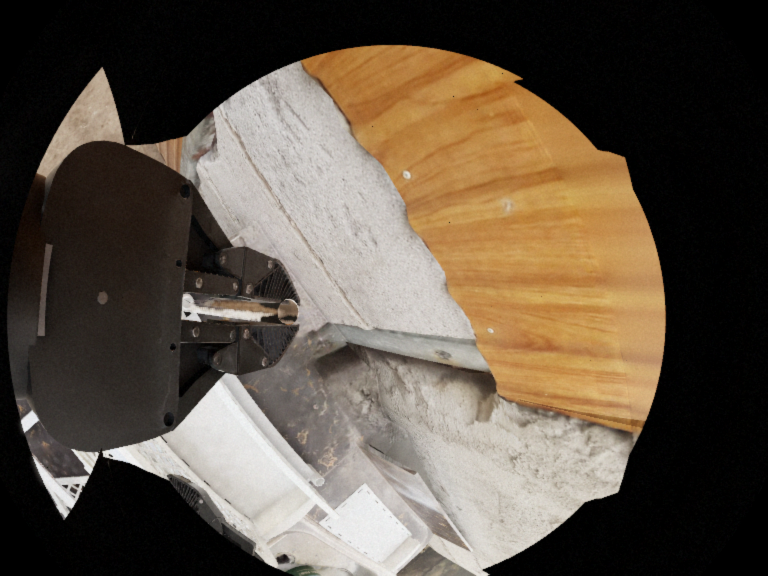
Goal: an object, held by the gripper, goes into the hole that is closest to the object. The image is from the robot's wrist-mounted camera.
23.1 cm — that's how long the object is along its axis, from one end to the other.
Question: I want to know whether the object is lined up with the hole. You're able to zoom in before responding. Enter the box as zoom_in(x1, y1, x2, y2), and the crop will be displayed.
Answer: zoom_in(140, 260, 240, 360)
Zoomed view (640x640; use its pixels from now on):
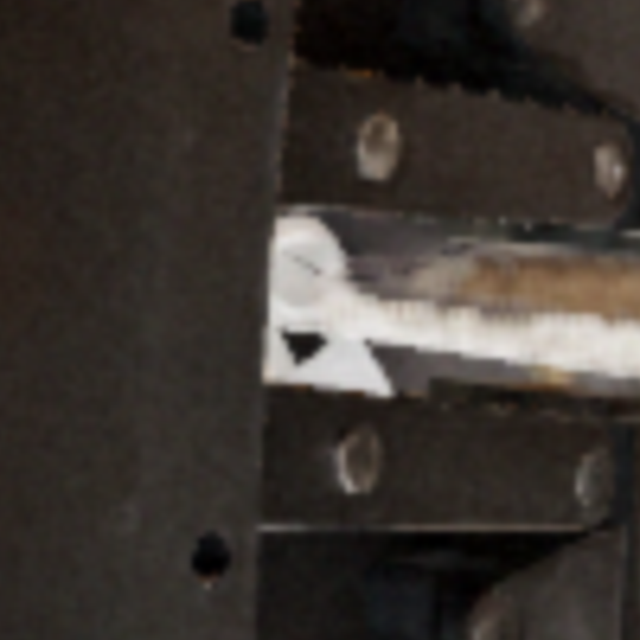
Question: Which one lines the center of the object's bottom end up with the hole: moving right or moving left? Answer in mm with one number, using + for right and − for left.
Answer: -8.5
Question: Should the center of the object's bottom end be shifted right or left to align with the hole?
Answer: Left
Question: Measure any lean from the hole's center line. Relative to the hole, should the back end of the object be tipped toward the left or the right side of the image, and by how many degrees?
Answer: Toward the left side, 11 degrees
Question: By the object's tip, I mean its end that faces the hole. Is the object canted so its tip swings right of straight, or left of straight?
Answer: Left
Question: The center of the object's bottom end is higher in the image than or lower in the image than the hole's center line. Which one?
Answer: Lower
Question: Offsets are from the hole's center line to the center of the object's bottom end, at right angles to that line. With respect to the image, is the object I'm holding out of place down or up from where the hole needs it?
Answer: down
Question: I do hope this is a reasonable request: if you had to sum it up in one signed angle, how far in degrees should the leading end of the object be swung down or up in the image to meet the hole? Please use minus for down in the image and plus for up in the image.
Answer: +4°
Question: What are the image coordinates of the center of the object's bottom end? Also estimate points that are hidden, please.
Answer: (346, 295)
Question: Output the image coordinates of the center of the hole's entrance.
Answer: (304, 281)
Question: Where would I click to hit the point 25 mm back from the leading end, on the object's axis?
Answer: (377, 297)
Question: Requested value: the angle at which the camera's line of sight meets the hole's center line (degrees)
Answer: 5 degrees
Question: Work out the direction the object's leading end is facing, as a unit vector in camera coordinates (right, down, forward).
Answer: [-0.78, 0.04, 0.63]
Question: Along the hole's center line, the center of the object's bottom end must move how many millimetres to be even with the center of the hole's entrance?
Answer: Can't tell exactly when looking along the axis: probably 0 to 25 mm. A look from the side would help.
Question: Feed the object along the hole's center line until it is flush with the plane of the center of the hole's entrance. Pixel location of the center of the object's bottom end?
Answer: (344, 291)
